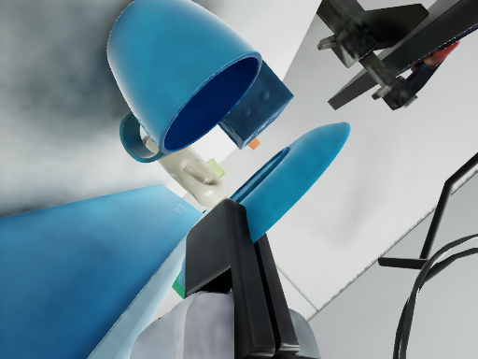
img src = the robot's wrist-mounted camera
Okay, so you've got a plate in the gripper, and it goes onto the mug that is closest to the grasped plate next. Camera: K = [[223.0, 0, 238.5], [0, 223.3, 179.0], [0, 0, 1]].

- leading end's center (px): (245, 185)
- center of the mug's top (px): (213, 109)
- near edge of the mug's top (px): (200, 86)
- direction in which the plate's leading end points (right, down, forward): [-0.69, -0.72, -0.02]
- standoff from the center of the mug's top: 35 mm
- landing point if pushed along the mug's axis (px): (195, 130)
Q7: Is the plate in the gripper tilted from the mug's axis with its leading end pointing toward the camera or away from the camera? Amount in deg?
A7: 1° away
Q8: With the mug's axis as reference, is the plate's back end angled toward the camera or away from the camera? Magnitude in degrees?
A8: 1° toward
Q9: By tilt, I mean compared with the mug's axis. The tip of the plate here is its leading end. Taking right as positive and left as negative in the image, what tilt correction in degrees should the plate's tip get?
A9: 2°
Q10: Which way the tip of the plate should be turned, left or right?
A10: It should be turned to the right.
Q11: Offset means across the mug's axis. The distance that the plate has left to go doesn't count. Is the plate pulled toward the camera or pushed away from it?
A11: pushed
